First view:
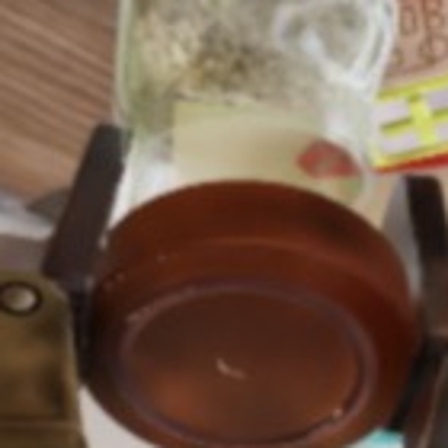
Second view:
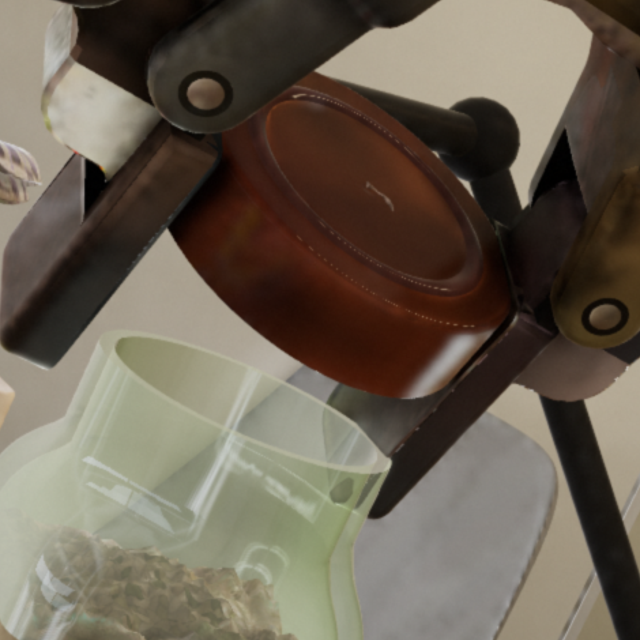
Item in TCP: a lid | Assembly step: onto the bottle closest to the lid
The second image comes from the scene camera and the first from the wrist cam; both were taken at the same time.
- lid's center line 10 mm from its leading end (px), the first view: [244, 360]
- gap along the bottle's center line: 19.2 mm
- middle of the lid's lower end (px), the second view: [309, 257]
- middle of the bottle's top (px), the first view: [246, 187]
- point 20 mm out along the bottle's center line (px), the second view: [315, 252]
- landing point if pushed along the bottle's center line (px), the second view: [244, 398]

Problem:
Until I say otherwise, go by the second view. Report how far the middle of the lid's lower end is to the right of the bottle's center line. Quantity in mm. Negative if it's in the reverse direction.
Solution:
-0.4
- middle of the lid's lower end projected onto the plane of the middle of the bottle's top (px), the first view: [248, 189]
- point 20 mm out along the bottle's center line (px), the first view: [246, 312]
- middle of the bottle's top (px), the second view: [247, 400]

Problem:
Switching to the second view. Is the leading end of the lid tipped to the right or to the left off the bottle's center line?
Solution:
left

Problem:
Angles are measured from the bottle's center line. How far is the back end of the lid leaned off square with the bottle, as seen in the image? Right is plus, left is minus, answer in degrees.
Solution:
14°
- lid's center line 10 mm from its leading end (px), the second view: [357, 200]
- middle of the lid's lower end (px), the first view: [248, 308]
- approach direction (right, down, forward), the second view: [-0.43, 0.89, 0.13]

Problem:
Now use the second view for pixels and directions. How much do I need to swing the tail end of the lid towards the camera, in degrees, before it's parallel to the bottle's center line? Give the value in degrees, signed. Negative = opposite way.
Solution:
-20

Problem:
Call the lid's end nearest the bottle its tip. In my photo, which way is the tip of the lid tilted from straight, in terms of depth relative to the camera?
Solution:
Away from the camera
